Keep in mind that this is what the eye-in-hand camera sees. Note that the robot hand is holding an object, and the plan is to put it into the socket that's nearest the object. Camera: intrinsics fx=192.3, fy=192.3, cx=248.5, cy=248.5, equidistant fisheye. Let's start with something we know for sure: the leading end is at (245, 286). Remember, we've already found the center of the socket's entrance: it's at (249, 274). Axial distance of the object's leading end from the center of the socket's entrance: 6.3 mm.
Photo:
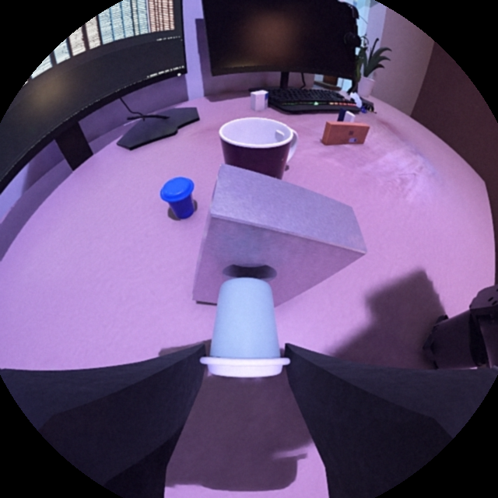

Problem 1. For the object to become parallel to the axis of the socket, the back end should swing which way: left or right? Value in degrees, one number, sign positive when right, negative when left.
-1
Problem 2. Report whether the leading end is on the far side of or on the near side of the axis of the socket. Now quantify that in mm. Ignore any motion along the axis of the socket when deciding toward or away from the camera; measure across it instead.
0 mm
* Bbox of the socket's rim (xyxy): [222, 262, 276, 284]
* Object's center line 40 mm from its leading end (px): (244, 370)
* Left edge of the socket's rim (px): (222, 274)
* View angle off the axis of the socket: 67°
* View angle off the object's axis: 68°
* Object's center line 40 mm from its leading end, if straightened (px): (243, 370)
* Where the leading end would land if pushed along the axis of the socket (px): (246, 275)
